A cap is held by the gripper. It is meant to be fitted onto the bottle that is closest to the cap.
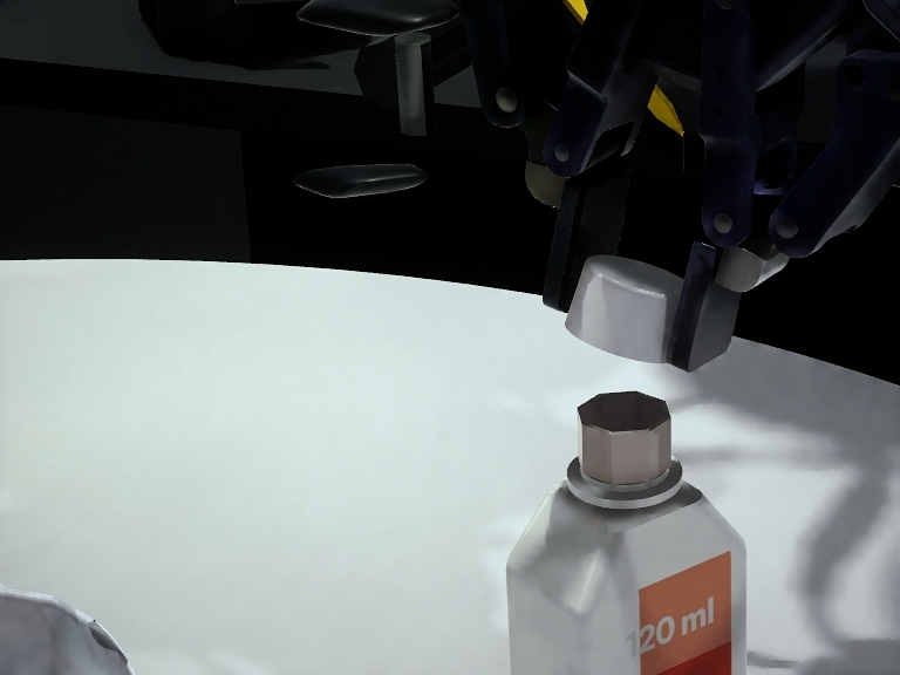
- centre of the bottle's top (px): x=623, y=412
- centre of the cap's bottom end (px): x=621, y=340
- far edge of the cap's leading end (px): x=617, y=323
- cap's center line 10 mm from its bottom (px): x=632, y=304
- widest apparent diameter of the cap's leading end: 118 px
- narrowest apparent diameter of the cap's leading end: 31 px
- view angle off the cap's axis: 75°
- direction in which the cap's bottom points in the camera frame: [-0.27, 0.92, 0.27]
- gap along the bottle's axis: 20.6 mm
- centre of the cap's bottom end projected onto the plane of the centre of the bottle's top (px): x=622, y=411
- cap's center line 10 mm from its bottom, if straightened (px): x=620, y=305

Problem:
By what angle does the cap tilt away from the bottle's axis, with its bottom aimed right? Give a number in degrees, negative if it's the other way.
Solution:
-18

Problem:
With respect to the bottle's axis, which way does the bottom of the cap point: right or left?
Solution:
left

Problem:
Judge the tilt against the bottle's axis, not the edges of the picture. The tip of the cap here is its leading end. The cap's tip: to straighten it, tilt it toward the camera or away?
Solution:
Away, by 11°.

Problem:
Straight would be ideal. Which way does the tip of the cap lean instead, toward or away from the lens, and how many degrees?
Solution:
Toward the lens, 11°
